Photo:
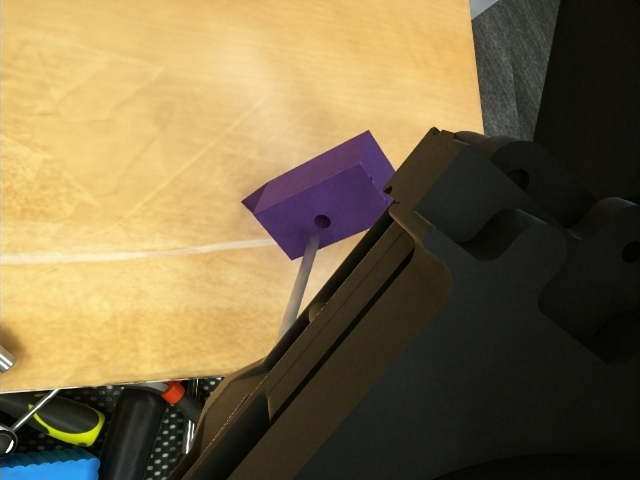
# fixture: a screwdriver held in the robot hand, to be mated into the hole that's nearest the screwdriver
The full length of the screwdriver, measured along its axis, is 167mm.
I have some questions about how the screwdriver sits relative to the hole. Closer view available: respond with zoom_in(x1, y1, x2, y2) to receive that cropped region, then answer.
zoom_in(260, 170, 360, 270)
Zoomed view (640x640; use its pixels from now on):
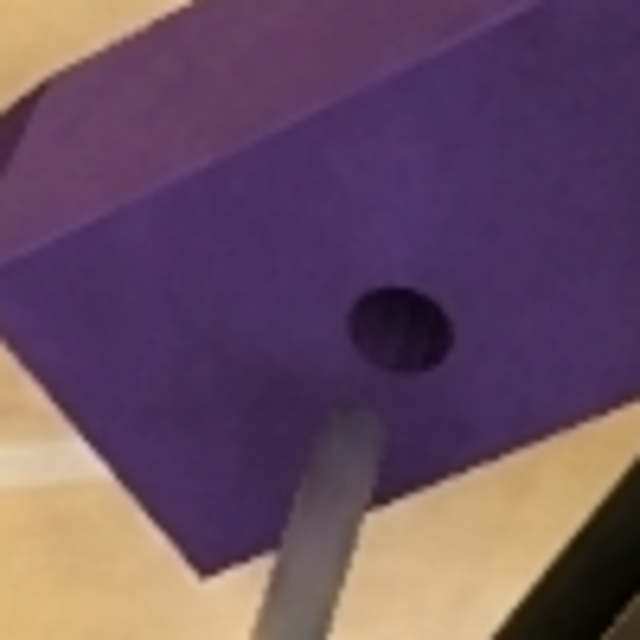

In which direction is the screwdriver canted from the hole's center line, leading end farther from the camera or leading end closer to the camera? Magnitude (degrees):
1° farther

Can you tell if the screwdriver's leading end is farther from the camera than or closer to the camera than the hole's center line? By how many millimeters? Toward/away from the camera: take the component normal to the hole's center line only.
6.8 mm farther

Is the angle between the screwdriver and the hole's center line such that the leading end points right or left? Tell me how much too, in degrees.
0°

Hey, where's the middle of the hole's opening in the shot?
[400, 330]

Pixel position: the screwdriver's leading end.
[356, 426]

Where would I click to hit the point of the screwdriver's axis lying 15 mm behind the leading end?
[313, 563]

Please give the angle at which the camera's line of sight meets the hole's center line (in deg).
38

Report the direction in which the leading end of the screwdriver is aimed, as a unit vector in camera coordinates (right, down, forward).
[0.18, -0.60, 0.78]

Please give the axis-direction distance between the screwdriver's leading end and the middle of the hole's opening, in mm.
3.0

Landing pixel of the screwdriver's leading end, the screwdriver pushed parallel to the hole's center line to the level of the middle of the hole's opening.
[364, 399]
